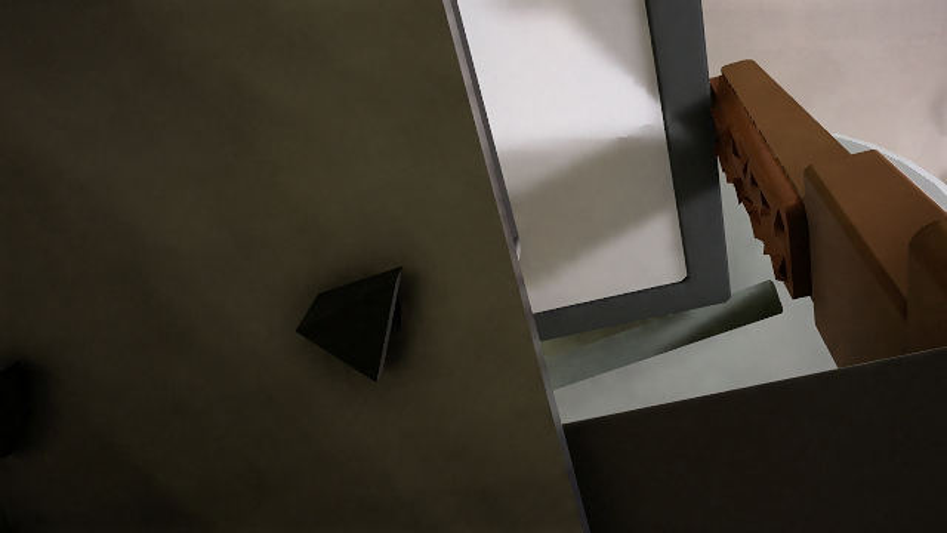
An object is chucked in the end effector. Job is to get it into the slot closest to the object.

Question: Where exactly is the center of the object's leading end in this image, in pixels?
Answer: [534, 337]
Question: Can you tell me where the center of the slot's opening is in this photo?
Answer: [575, 365]
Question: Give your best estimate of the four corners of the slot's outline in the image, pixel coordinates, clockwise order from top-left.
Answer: [409, 407], [772, 278], [783, 312], [403, 440]
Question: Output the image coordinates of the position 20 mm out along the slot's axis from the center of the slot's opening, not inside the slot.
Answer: [521, 289]
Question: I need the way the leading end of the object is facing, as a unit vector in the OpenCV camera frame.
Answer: [0.28, 0.68, 0.68]
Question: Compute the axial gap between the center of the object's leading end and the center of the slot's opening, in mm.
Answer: 9 mm
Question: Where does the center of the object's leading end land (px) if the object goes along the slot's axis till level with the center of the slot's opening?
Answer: [557, 368]
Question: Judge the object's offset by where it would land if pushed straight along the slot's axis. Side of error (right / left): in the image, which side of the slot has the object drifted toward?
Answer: Left
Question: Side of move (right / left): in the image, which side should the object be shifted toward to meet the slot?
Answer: Right
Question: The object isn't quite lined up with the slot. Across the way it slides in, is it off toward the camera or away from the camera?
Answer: away
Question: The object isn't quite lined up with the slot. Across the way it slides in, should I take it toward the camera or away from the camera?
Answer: toward
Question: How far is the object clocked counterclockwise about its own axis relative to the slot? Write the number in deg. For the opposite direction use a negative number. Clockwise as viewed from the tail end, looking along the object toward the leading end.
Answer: 3
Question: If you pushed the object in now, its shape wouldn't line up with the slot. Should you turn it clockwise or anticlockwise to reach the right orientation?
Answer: Turn it clockwise.
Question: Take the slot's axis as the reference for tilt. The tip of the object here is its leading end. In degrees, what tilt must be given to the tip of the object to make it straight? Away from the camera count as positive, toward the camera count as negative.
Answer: -12°
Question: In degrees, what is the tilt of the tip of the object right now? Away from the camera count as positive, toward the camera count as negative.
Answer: +12°
